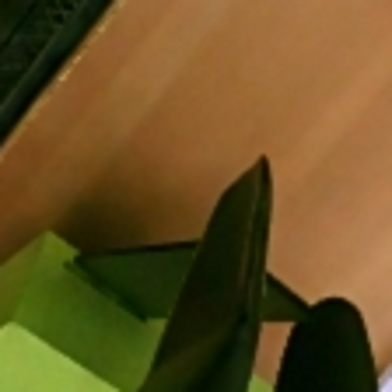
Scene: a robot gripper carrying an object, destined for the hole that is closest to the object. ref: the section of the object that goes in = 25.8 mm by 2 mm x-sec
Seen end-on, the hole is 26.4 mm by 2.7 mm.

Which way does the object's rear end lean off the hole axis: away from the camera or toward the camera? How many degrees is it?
Toward, 24 degrees
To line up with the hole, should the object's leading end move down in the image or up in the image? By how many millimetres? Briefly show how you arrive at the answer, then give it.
Leading end at (112, 287), hole at (106, 292)
Gap along the axis ≈ 2.0 mm
Pushed straight in, it lands at (107, 290)
Its miss has a component of 1.4 px up in the image
Scale that way ≈ 4.08 px/mm
Offset = 1.4 / 4.08 = 0.3 mm
=> Down, 0.3 mm
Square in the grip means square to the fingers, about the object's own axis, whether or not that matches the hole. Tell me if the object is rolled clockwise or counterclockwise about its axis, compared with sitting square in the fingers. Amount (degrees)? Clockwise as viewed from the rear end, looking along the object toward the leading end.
0 degrees
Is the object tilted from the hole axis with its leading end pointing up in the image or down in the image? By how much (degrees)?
Up, 13 degrees
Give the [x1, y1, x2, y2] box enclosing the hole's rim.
[63, 258, 148, 324]
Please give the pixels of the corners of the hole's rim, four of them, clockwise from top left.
(66, 258), (148, 316), (146, 324), (63, 266)
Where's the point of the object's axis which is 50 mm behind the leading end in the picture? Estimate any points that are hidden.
(222, 283)
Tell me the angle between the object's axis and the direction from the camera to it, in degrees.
25 degrees
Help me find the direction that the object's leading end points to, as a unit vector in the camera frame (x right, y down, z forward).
[-0.44, 0.14, 0.89]
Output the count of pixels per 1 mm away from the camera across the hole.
2.9
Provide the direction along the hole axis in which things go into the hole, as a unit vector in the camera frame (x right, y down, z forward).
[-0.61, 0.49, 0.62]
